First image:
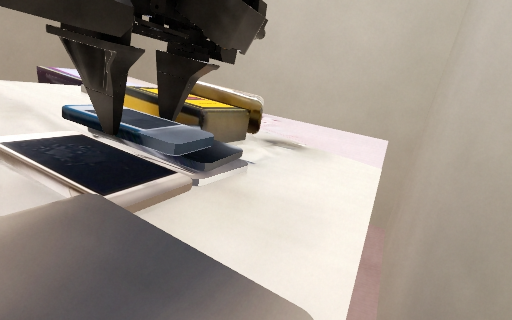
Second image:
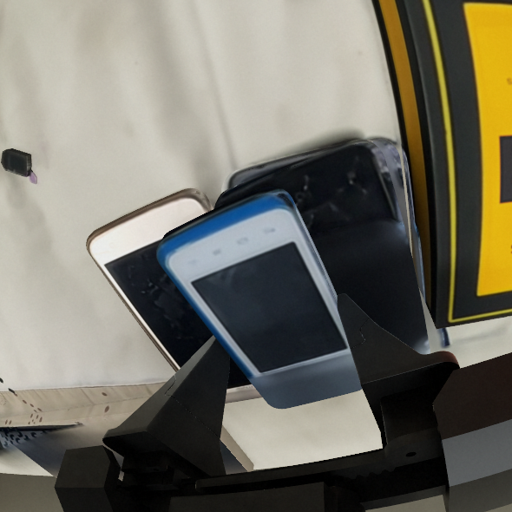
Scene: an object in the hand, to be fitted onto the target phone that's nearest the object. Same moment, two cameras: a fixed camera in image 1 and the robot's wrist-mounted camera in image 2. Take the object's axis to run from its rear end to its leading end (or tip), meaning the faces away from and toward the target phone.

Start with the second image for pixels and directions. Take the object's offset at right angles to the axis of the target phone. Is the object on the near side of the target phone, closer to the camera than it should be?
No

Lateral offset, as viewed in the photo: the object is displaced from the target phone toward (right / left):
Left

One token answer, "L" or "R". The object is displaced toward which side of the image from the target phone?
L
